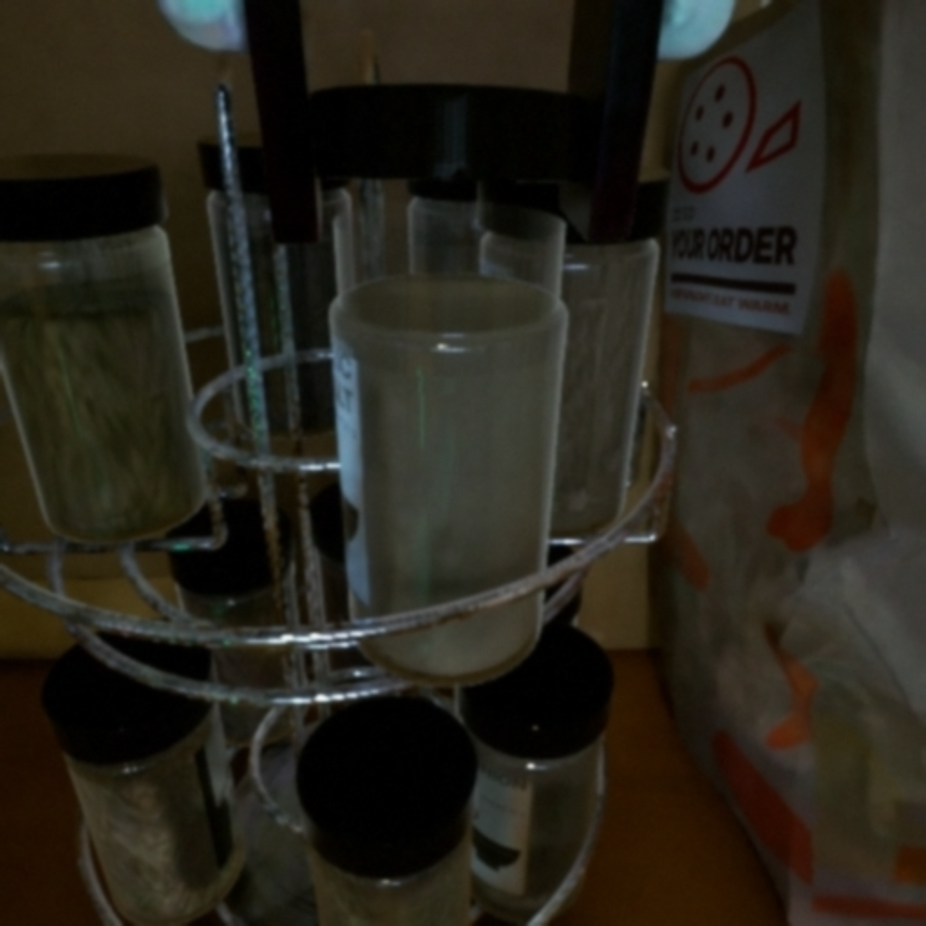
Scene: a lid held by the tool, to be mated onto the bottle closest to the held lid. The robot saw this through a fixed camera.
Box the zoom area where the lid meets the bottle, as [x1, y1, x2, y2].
[260, 0, 670, 410]
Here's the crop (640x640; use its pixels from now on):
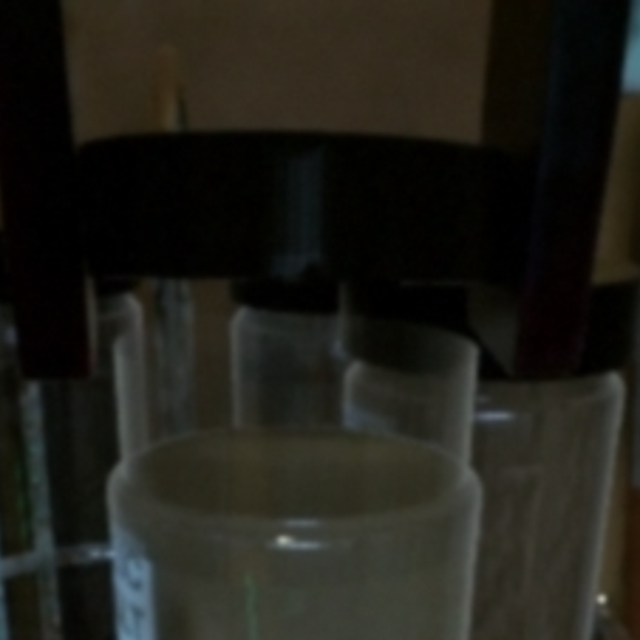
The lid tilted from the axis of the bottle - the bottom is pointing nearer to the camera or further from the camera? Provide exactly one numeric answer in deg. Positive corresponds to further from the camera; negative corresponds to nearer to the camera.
-8
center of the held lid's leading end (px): (293, 279)
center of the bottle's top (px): (294, 466)
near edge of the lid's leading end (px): (293, 281)
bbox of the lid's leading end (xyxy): [78, 276, 506, 284]
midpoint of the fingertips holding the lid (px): (293, 362)
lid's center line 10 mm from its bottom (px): (294, 177)
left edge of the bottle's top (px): (110, 465)
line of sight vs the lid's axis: 90°
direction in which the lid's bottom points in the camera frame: [-0.02, 0.93, 0.36]
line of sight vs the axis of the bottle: 73°
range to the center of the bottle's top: 14.0 cm
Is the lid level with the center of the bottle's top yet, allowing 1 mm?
no
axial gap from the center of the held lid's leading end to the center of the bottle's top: 20.5 mm
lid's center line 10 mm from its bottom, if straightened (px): (293, 177)
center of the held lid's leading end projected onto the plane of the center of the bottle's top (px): (292, 466)
